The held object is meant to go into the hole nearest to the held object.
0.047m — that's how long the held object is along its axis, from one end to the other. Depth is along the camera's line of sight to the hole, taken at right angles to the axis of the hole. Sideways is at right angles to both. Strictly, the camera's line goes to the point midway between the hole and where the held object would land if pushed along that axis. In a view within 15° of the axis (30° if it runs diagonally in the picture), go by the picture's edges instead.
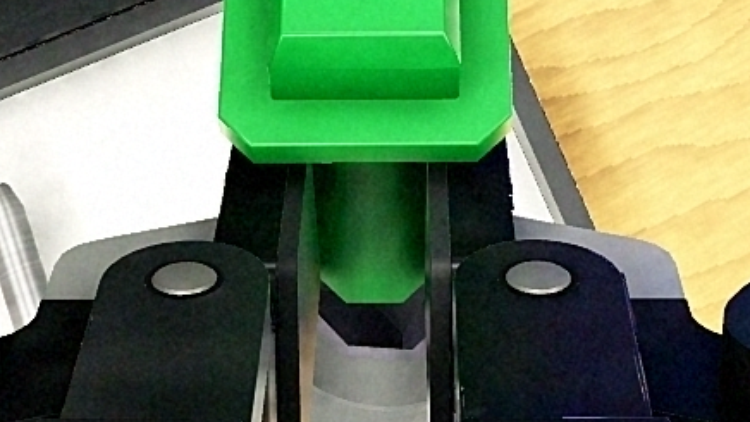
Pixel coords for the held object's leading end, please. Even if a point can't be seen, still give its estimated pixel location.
(375, 243)
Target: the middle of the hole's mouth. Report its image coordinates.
(380, 273)
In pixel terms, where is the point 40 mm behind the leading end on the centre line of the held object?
(365, 14)
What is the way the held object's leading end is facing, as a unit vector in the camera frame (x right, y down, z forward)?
[0.01, 0.55, 0.84]
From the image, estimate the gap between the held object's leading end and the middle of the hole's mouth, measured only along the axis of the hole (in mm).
13 mm
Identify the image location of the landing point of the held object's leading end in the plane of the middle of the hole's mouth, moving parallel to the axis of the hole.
(350, 290)
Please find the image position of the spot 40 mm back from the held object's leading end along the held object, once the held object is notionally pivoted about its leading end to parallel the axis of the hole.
(469, 62)
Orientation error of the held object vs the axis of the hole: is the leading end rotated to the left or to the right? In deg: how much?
Right, 13°
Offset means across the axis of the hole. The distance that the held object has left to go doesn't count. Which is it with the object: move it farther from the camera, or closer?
Move it farther from the camera, 3 mm.
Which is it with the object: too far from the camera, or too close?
Too close to the camera, 3 mm.
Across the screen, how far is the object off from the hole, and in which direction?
2 mm to the left
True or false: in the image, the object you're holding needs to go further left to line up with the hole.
False
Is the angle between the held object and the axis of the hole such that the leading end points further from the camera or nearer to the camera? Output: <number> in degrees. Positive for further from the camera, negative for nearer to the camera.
0
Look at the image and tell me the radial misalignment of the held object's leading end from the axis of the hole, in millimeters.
4 mm
